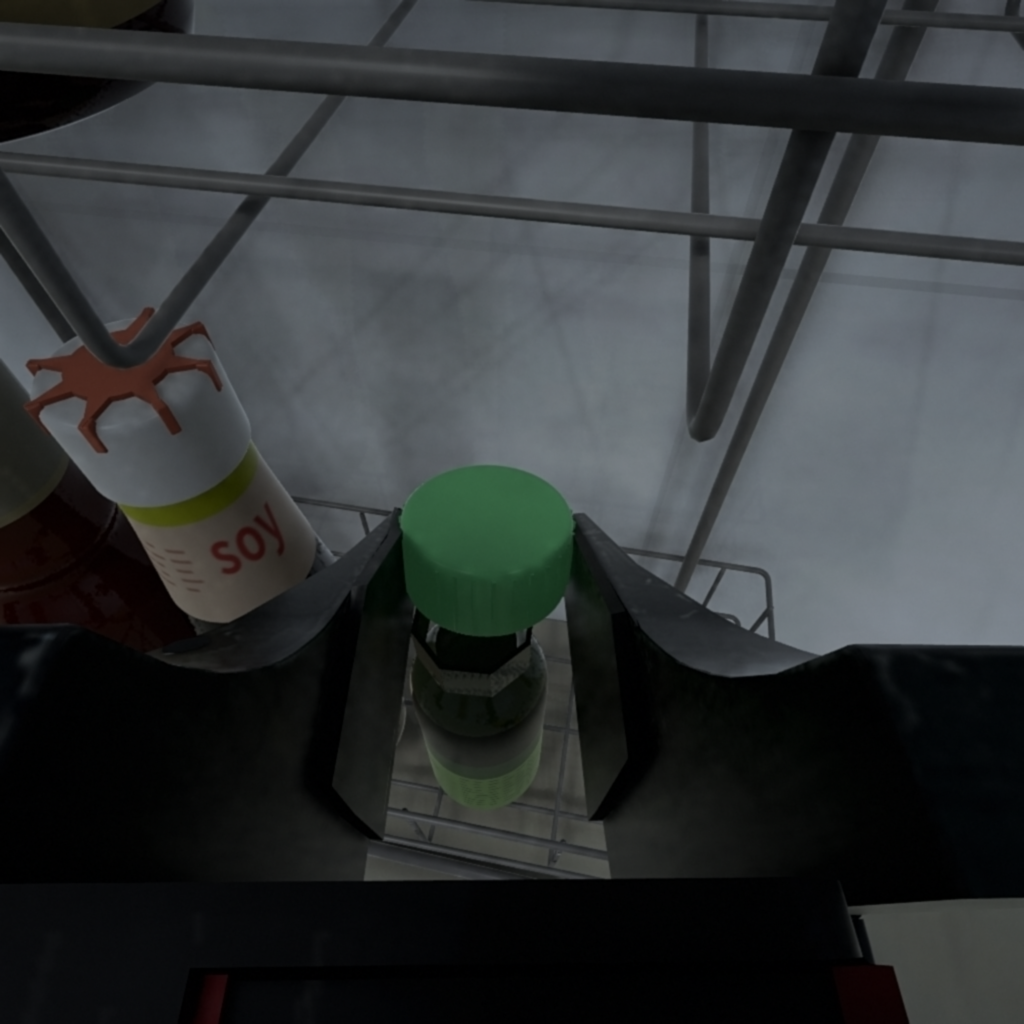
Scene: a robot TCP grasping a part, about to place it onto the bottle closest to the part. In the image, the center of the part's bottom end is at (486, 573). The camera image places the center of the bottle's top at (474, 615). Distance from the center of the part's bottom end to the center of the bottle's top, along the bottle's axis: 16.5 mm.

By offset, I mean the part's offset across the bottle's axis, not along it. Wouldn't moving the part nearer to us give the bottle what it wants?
Yes
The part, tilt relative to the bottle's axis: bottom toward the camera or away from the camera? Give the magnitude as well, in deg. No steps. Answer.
13.3° toward
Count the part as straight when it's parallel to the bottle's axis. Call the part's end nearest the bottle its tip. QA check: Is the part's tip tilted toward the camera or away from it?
The tip is tilted 13.3° toward the camera.
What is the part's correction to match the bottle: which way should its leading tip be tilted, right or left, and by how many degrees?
Right, 3.5 degrees
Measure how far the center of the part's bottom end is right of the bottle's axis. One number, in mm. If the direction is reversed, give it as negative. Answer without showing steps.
3.6
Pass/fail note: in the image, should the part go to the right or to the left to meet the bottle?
To the left
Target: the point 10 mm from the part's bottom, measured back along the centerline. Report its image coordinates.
(487, 540)
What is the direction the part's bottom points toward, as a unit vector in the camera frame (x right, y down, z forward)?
[-0.03, 0.77, 0.64]
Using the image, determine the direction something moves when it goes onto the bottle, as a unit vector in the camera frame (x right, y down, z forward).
[0.00, 0.59, 0.81]
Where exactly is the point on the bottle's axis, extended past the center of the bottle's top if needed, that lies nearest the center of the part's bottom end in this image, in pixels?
(471, 581)
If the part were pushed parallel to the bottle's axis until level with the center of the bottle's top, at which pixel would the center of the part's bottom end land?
(489, 607)
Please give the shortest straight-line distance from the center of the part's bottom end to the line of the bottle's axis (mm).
4.0
